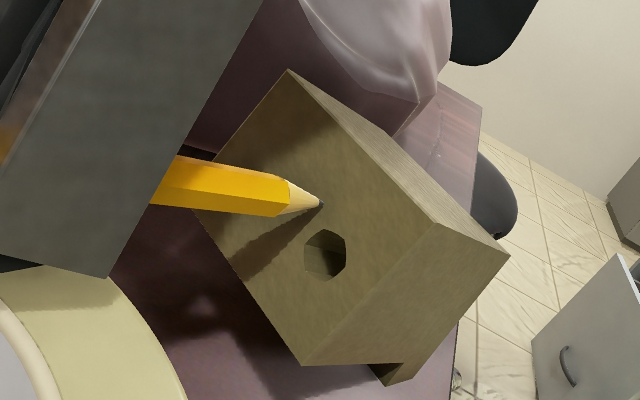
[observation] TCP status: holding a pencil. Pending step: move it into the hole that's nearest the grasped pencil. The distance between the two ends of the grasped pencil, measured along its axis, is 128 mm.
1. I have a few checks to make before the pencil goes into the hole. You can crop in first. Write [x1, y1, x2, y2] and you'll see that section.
[160, 130, 430, 400]
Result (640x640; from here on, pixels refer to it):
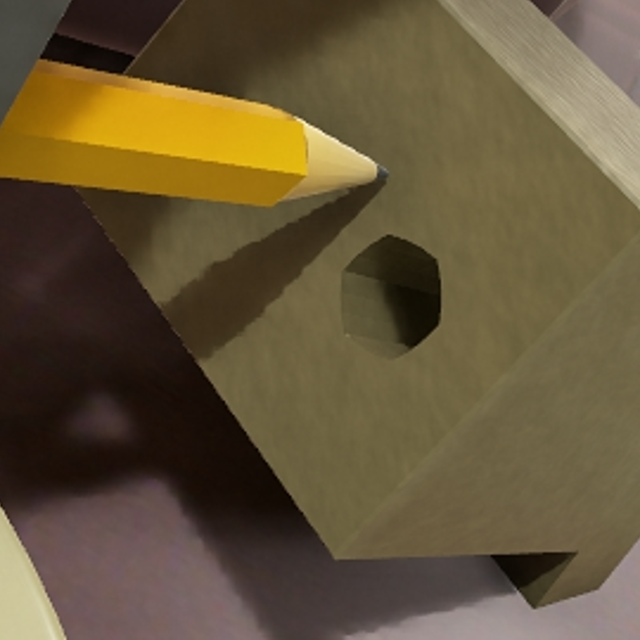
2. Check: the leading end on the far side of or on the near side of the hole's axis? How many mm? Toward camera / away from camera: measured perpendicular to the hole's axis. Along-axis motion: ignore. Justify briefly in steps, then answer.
Leading end at (386, 174), hole at (389, 296)
Gap along the axis ≈ 0.3 mm
Pushed straight in, it lands at (387, 174)
Its miss has a component of 37.5 px to the far side
Scale that way ≈ 9.87 px/mm
Offset = 37.5 / 9.87 = 3.8 mm
Final answer: 3.8 mm to the far side
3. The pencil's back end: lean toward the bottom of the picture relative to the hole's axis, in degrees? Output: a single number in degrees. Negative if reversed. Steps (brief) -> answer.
Leading end at (386, 174)
30 mm back along its center line: (158, 138)
If it were straight, that would be at (167, 93)
The difference has a component of 45.6 px toward the bottom of the picture
At about 14.25 px/mm, that's 45.6 / 14.25 = 3.2 mm
Its back end leans asin(3.2 / 30) = 6° that way, so its leading end points toward the top of the picture
Final answer: 6
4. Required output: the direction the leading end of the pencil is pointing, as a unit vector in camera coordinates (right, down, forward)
[0.54, 0.09, 0.84]
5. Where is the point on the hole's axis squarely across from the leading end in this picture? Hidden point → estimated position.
(388, 296)
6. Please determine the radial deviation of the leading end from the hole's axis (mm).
10.6
